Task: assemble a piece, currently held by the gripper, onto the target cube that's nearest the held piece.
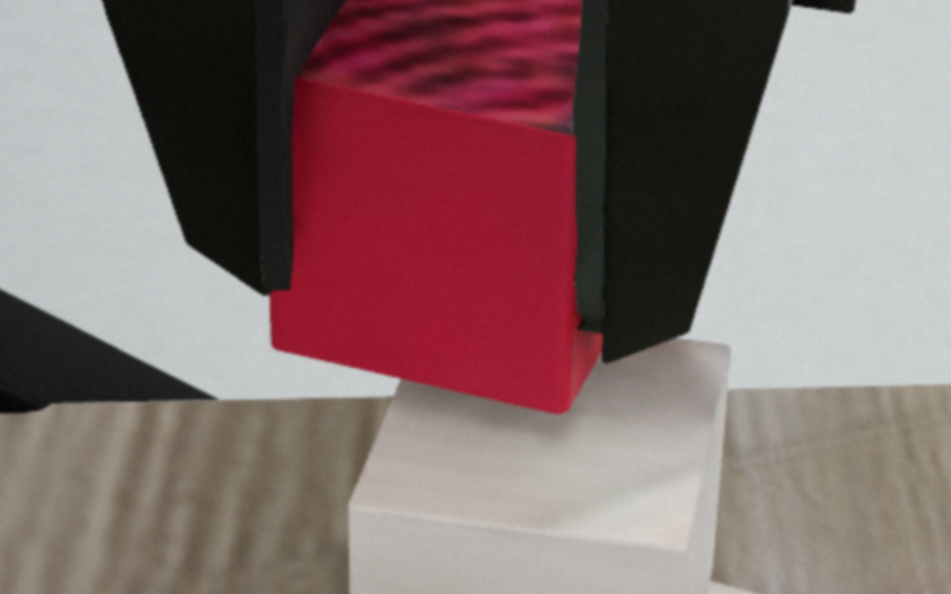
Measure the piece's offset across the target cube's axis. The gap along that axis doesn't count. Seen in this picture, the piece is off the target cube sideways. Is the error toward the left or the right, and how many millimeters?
Toward the left, 7.3 mm
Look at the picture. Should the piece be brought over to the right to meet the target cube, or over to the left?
right
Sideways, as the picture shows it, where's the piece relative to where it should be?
Too far left
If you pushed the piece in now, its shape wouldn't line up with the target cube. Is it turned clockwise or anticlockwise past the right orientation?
It's turned clockwise past it.
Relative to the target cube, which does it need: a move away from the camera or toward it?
toward
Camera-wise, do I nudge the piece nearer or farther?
nearer
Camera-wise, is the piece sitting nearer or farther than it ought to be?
farther
